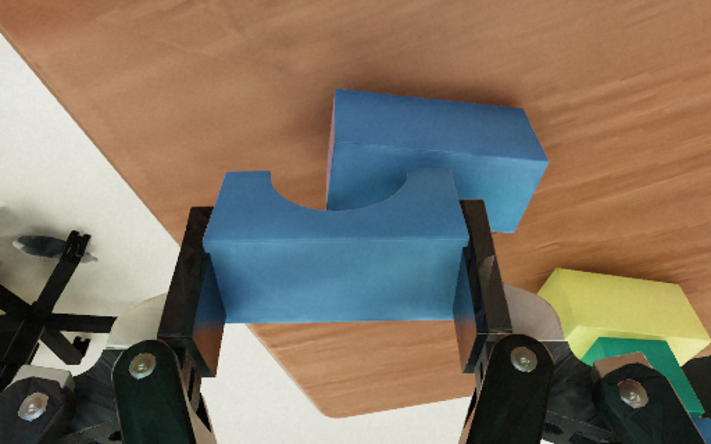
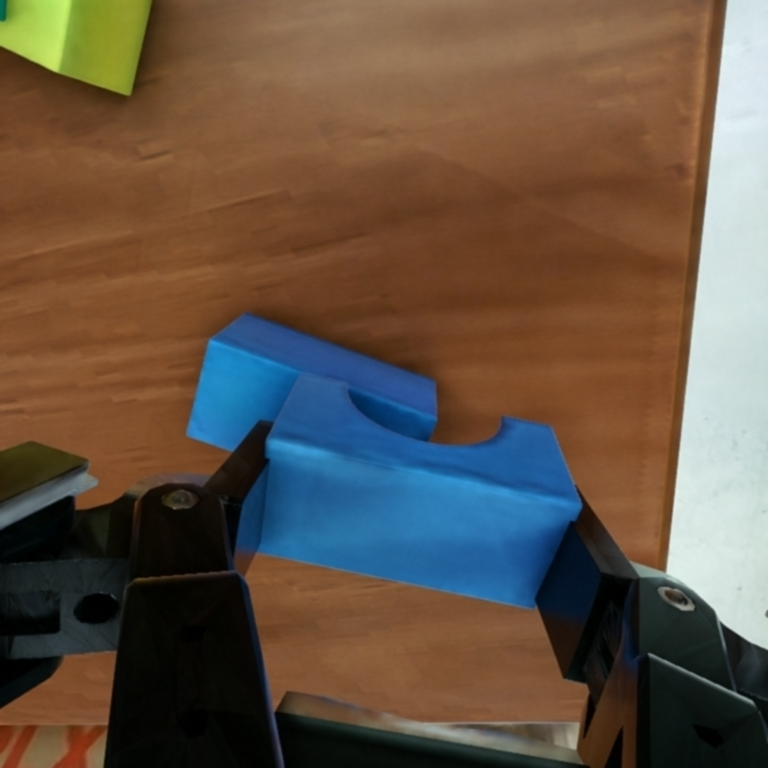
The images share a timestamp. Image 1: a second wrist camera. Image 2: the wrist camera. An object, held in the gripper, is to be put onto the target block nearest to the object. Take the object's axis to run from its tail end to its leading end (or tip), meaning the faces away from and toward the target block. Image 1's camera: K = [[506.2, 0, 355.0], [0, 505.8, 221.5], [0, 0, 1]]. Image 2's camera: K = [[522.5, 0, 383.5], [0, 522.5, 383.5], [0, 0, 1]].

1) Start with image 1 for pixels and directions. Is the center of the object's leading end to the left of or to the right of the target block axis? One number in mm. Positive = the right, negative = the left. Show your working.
Leading end at (339, 210), target block at (432, 191)
Gap along the axis ≈ 4.0 mm
Pushed straight on, it lands at (339, 201)
Its miss has a component of 93.4 px to the left
Scale that way ≈ 3.45 px/mm
Offset = 93.4 / 3.45 = 27.1 mm
Answer: -27.1

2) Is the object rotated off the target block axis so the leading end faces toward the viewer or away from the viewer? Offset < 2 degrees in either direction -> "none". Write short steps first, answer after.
Leading end at (339, 210)
20 mm back along its center line: (338, 258)
If it were straight, that would be at (339, 263)
The difference has a component of 4.6 px toward the viewer
At about 2.62 px/mm, that's 4.6 / 2.62 = 1.8 mm
Its tail end leans asin(1.8 / 20) = 5° that way, so its leading end points away from the viewer
Answer: Away

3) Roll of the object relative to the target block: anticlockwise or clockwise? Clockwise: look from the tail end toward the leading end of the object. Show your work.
Across its leading end, its midline runs from (234, 212) to (444, 208)
Matched to the target block, that would run from (232, 200) to (442, 220)
So it's rolled about 8° anticlockwise
Answer: Anticlockwise
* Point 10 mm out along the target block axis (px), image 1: (437, 215)
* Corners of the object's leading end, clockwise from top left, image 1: (225, 170), (449, 165), (440, 246), (242, 250)
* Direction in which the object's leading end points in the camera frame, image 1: [-0.01, -0.63, 0.78]
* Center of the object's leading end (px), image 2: (413, 448)
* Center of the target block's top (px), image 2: (308, 428)
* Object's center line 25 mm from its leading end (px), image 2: (409, 516)
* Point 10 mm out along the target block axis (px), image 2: (299, 447)
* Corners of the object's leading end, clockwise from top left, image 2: (300, 371), (552, 424), (515, 517), (287, 470)
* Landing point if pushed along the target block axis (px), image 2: (414, 440)
